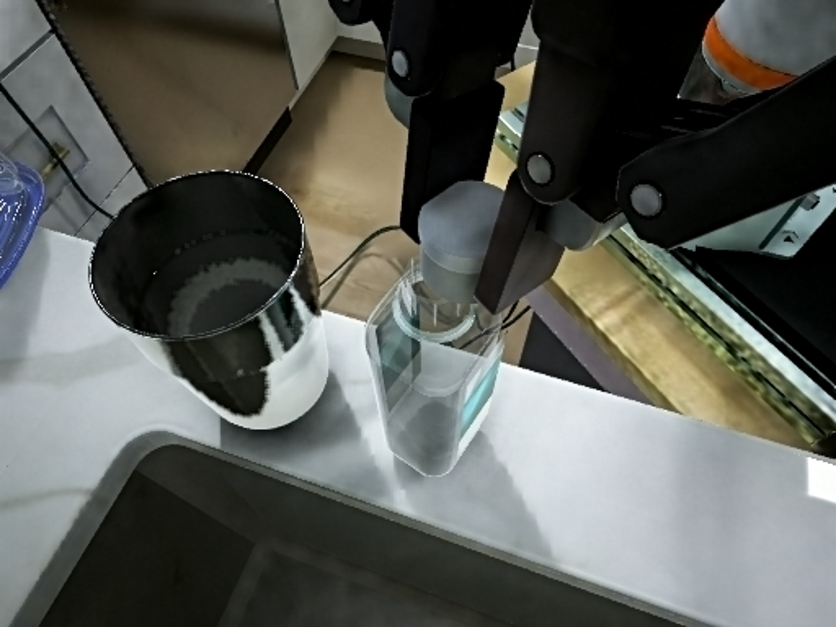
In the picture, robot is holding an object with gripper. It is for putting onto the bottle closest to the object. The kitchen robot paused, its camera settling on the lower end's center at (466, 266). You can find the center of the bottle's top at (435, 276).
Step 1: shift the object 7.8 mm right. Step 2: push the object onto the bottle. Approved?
No. That move goes the wrong way. Shift the object 7.8 mm left. Then slide it straight on.

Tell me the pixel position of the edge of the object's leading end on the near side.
(464, 304)

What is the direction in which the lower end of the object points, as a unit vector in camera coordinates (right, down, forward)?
[0.03, 0.51, 0.86]

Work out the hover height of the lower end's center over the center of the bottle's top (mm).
6.2 mm

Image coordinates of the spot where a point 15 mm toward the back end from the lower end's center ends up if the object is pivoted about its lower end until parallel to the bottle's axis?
(469, 227)

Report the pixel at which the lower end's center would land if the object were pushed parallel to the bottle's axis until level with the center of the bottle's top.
(464, 280)

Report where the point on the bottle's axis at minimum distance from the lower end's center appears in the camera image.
(435, 262)
